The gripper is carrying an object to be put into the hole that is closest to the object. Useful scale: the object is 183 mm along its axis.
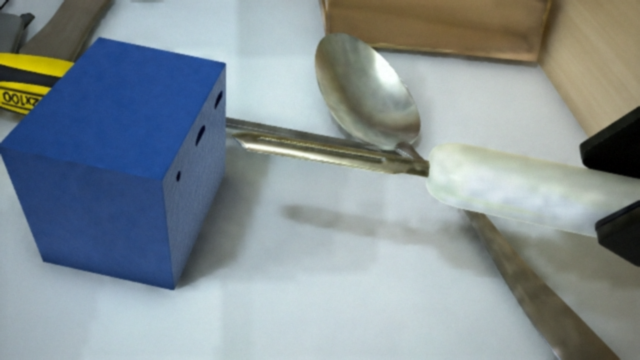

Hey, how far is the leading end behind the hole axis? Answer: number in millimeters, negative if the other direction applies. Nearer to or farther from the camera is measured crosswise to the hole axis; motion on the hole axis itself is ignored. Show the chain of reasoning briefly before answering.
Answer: Leading end at (231, 134), hole at (200, 134)
Gap along the axis ≈ 11.6 mm
Pushed straight in, it lands at (200, 128)
Its miss has a component of 1.4 px toward the viewer
Scale that way ≈ 0.74 px/mm
Offset = 1.4 / 0.74 = 1.9 mm
So: -1.9

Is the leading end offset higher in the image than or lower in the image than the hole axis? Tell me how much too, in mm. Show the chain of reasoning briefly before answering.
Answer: Leading end at (231, 134), hole at (200, 134)
Gap along the axis ≈ 11.6 mm
Pushed straight in, it lands at (200, 128)
Its miss has a component of 5.9 px toward the top of the picture
Scale that way ≈ 2.8 px/mm
Offset = 5.9 / 2.8 = 2.1 mm
So: 2.1 mm higher
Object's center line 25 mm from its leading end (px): (300, 148)
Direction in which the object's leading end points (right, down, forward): [-0.98, -0.20, 0.03]
